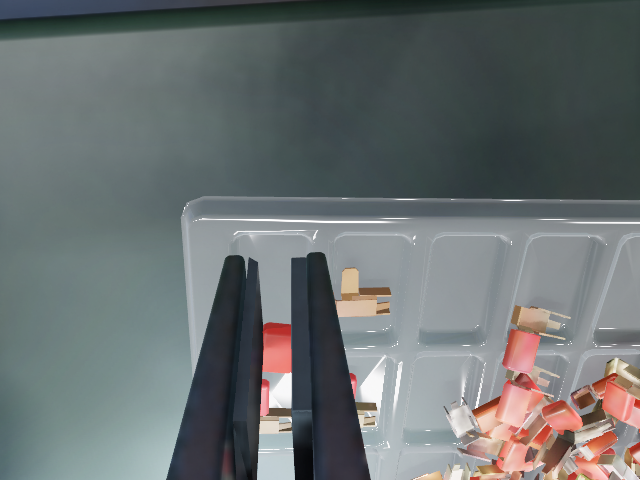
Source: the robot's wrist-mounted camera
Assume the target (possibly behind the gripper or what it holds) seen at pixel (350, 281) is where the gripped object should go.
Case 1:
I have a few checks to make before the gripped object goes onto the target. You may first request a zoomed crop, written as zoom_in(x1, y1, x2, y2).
zoom_in(150, 150, 400, 400)
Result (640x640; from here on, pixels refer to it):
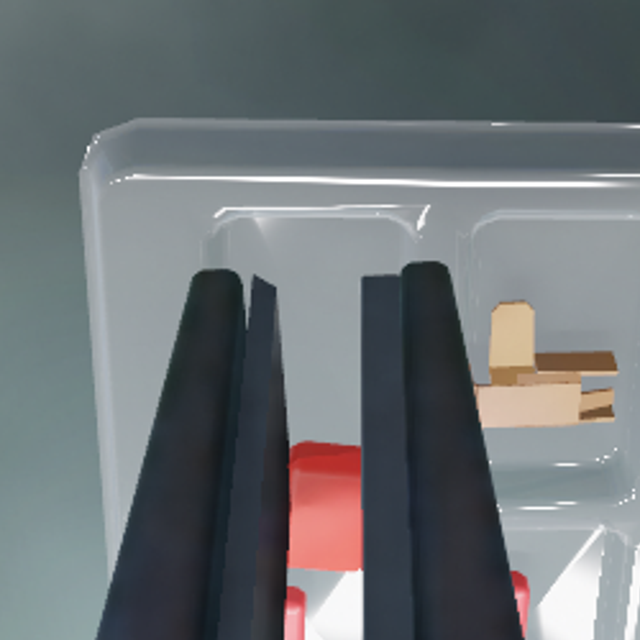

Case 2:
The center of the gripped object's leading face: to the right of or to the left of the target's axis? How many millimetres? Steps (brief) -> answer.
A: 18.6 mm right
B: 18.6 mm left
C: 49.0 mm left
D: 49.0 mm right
Leading end at [328, 487], target at [512, 335]
Gap along the axis ≈ 27.2 mm
Pushed straight on, it lands at [325, 312]
Its miss has a component of 183.8 px to the left
Scale that way ≈ 9.88 px/mm
Offset = 183.8 / 9.88 = 18.6 mm
Final answer: B

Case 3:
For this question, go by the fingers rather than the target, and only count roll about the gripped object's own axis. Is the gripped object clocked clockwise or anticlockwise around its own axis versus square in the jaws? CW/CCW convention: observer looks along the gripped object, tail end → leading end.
Clockwise

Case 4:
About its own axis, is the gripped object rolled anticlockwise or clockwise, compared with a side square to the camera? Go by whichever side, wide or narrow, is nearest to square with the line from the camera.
Clockwise

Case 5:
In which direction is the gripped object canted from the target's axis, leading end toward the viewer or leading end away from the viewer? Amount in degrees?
1° toward

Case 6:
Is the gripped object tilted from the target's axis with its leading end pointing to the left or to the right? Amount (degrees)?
2° right

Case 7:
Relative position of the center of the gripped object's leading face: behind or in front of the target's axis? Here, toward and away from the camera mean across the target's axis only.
In front

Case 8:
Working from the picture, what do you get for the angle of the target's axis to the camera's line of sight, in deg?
35
